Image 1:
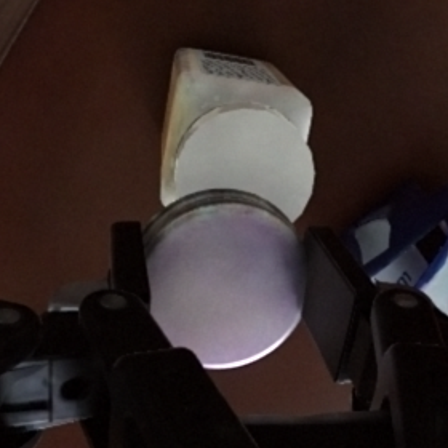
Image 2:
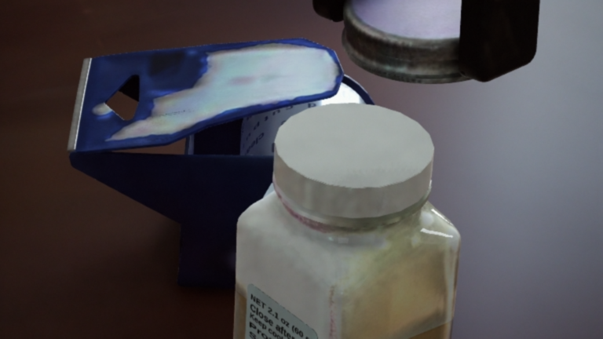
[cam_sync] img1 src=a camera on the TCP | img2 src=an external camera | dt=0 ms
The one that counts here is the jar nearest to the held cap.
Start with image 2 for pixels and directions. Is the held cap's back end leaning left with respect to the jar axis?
Yes
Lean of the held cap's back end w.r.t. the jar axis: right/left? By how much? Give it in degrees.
Left, 5.4°
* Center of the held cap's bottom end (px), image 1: (217, 273)
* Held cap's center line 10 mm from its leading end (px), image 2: (434, 2)
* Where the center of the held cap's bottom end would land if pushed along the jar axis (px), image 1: (210, 235)
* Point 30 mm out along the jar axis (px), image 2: (361, 36)
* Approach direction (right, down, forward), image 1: [0.10, -0.27, 0.96]
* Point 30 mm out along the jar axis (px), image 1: (259, 215)
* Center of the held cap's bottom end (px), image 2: (434, 39)
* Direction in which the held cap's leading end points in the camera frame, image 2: [0.05, 0.85, 0.52]
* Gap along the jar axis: 26.0 mm
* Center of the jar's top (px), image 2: (354, 143)
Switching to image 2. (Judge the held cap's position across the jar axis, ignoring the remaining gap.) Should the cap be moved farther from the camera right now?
No
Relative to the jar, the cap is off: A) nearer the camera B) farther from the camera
B
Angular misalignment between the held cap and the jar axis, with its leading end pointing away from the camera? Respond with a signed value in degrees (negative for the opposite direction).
-1.3
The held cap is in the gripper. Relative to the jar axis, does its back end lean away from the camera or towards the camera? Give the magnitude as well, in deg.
Away, 1.3°
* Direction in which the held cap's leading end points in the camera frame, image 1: [0.02, -0.23, 0.97]
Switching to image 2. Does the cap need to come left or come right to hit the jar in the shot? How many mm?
Left, 17.4 mm
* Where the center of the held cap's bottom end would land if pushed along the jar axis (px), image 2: (426, 131)
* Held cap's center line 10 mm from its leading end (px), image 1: (223, 290)
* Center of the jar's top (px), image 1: (245, 178)
